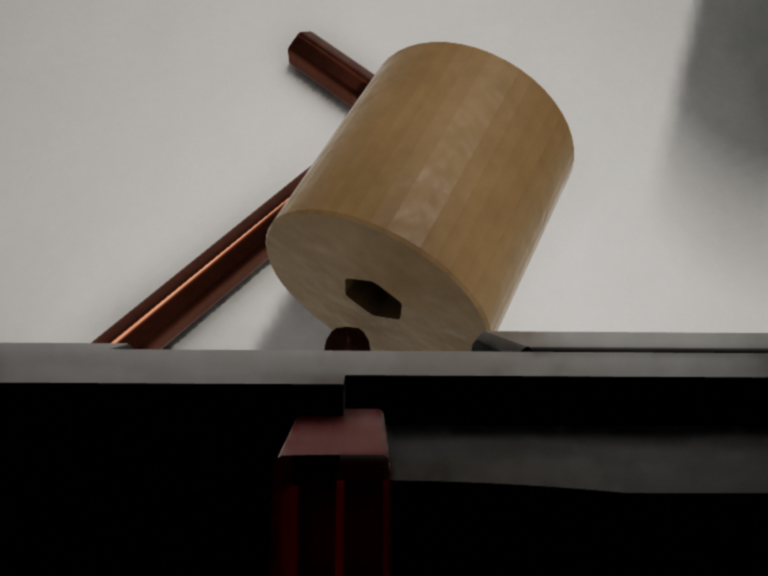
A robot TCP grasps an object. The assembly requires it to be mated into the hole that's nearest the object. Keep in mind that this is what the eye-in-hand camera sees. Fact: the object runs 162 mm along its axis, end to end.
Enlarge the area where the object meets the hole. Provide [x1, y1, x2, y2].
[300, 240, 430, 370]
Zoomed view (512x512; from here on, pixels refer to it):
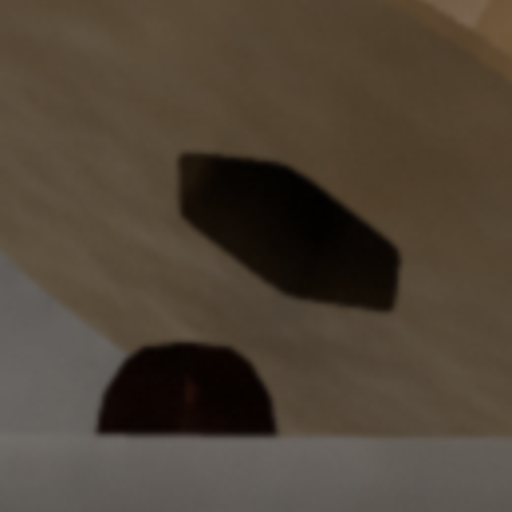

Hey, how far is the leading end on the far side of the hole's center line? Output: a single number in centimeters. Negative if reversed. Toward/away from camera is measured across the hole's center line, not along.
+0.41

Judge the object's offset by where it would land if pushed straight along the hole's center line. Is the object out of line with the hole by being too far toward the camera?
No

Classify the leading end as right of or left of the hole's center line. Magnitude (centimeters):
Left, 0.11 cm

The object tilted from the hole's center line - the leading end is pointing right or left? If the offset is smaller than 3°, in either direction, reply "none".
Left

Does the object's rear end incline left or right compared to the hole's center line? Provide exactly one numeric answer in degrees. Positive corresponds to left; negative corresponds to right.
-28

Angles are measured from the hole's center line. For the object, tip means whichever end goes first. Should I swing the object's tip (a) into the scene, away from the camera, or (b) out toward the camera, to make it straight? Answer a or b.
a

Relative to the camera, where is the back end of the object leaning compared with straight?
Away from the camera

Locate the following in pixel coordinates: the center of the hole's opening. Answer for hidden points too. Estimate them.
(287, 233)

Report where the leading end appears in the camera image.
(188, 352)

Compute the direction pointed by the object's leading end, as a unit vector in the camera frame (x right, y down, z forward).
[0.01, -0.96, 0.26]

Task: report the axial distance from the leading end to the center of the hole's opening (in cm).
0.54 cm

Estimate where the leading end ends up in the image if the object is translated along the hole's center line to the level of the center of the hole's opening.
(244, 255)
